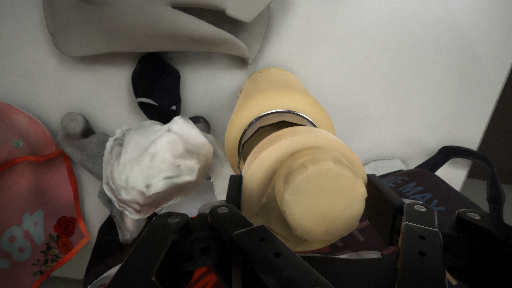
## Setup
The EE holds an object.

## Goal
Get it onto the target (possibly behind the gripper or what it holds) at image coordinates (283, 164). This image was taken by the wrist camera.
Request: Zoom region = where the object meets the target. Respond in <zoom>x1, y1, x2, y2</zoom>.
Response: <zoom>220, 40, 420, 240</zoom>
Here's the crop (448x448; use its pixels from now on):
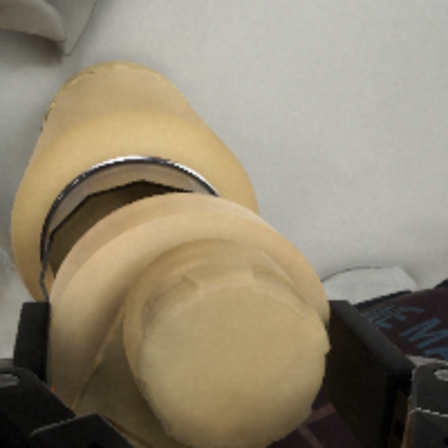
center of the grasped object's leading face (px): (175, 317)
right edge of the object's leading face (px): (302, 288)
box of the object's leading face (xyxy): [47, 192, 302, 428]
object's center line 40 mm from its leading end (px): (210, 396)
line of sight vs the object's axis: 27 degrees
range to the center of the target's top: 20.4 cm
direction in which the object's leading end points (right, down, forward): [-0.05, -0.29, 0.95]
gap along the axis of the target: 26 mm
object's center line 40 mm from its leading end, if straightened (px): (196, 402)
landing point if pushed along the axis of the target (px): (165, 279)
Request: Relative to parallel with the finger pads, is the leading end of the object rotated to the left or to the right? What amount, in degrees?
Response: left, 1 degree
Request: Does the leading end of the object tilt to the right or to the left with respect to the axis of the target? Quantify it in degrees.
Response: left, 4 degrees
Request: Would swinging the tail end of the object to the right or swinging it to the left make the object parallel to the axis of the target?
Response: left
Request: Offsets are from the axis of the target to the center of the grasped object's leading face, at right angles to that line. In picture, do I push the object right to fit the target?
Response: No
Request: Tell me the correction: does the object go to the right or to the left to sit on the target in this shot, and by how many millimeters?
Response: To the left, 7 millimeters
